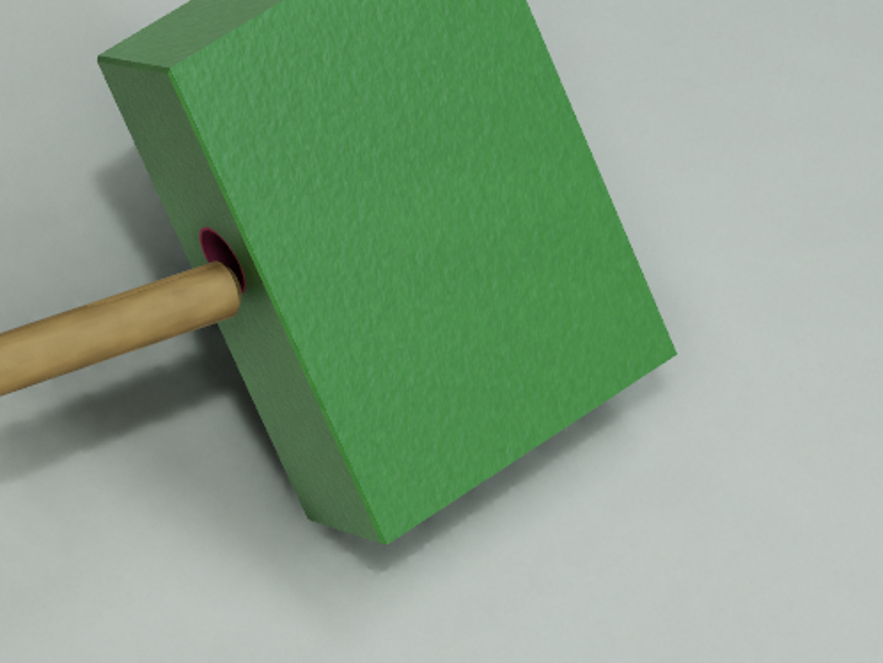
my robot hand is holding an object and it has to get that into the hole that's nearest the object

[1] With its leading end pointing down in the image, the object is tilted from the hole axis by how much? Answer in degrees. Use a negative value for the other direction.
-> +12.0

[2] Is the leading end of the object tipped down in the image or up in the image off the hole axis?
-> down

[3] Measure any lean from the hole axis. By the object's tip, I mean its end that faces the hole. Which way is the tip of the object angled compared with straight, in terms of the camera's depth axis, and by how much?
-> Away from the camera, 5.1°

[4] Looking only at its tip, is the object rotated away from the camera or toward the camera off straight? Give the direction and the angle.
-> Away from the camera, 5.1°

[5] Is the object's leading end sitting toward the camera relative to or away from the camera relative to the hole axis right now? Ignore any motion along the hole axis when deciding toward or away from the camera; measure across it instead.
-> toward

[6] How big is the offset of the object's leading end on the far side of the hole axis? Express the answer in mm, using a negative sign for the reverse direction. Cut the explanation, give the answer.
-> -1.5

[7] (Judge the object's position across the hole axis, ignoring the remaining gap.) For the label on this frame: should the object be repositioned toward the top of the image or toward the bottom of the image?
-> Top

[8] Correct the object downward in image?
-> No

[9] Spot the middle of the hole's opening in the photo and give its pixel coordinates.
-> (222, 260)

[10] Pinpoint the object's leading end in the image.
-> (231, 286)

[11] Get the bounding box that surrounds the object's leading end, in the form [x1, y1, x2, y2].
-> [216, 258, 246, 314]

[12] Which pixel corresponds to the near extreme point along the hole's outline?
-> (233, 254)

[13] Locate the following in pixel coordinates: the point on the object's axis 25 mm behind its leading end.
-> (70, 341)

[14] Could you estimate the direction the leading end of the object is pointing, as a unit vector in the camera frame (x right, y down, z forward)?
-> [0.86, -0.29, 0.43]

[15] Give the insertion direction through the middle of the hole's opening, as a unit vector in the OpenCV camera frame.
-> [0.79, -0.50, 0.35]

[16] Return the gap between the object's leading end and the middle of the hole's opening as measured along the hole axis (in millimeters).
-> 1.5 mm

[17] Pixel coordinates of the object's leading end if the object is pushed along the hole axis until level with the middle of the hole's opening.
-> (240, 281)

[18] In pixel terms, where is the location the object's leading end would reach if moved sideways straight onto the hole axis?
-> (213, 266)

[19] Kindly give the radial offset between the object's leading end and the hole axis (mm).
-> 3.9 mm
